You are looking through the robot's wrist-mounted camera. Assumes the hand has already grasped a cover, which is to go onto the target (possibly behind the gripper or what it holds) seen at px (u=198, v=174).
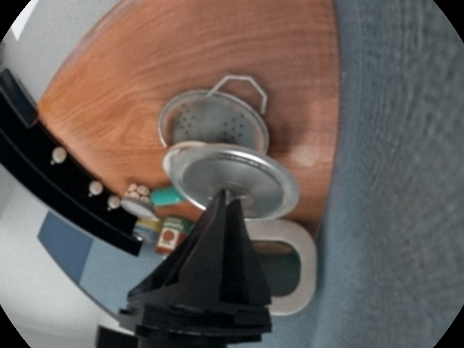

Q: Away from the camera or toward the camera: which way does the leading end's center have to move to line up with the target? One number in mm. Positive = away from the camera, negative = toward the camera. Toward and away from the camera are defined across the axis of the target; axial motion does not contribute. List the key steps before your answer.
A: Leading end at [231, 192], target at [198, 174]
Gap along the axis ≈ 7.3 mm
Pushed straight on, it lands at [233, 184]
Its miss has a component of 0.0 px away from the camera
Scale that way ≈ 0.68 px/mm
Offset = 0.0 / 0.68 = 0.0 mm
Final answer: 0.0
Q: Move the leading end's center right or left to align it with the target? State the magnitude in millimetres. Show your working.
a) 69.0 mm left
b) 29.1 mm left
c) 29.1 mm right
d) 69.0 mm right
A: Leading end at [231, 192], target at [198, 174]
Gap along the axis ≈ 7.3 mm
Pushed straight on, it lands at [233, 184]
Its miss has a component of 36.7 px right
Scale that way ≈ 1.26 px/mm
Offset = 36.7 / 1.26 = 29.1 mm
Final answer: b
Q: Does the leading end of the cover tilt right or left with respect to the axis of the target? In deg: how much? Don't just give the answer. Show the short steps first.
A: Leading end at [231, 192]
10 mm back along its center line: [229, 203]
If it were straight, that would be at [229, 203]
The difference has a component of 0.6 px left
At about 1.33 px/mm, that's 0.6 / 1.33 = 0.5 mm
Its tail end leans asin(0.5 / 10) = 3° that way, so its leading end points right
Final answer: 3° right
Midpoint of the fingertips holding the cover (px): [226, 197]
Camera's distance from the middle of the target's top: 14.7 cm
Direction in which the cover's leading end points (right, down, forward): [0.21, -0.79, 0.58]
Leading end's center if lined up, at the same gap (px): [195, 182]
